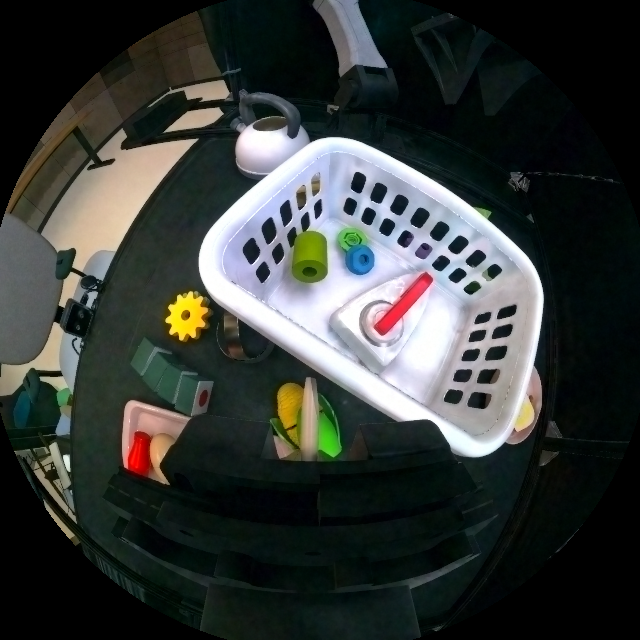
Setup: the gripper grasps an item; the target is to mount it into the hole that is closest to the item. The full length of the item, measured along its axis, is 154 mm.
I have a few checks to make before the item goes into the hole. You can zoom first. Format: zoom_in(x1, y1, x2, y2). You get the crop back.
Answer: zoom_in(160, 220, 460, 520)
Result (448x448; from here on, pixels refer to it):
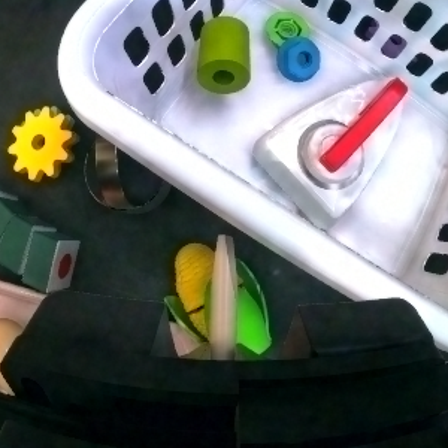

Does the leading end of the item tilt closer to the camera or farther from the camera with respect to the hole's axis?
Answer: Closer

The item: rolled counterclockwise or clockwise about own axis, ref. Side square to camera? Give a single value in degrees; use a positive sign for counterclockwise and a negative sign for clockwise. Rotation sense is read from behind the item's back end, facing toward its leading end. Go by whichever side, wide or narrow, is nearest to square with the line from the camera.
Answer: 18

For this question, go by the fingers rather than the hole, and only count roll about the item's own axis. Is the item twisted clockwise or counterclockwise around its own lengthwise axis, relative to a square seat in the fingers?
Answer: Counterclockwise

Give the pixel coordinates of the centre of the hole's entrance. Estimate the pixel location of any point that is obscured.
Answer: [223, 77]

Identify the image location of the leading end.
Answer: [225, 235]

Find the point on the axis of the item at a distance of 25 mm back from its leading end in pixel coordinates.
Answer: [224, 289]

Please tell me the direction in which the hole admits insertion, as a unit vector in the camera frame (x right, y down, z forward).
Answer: [0.00, -0.87, 0.48]

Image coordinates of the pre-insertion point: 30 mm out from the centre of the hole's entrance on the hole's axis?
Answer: [222, 118]

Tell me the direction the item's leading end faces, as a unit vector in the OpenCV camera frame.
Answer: [0.02, -0.95, 0.31]

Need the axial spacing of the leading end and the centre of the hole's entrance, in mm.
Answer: 96.0

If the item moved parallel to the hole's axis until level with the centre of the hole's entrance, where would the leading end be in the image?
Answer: [228, 75]

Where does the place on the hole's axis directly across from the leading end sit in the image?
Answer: [218, 236]

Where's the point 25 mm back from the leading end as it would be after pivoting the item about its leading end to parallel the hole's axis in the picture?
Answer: [225, 289]

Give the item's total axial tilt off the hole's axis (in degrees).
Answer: 11
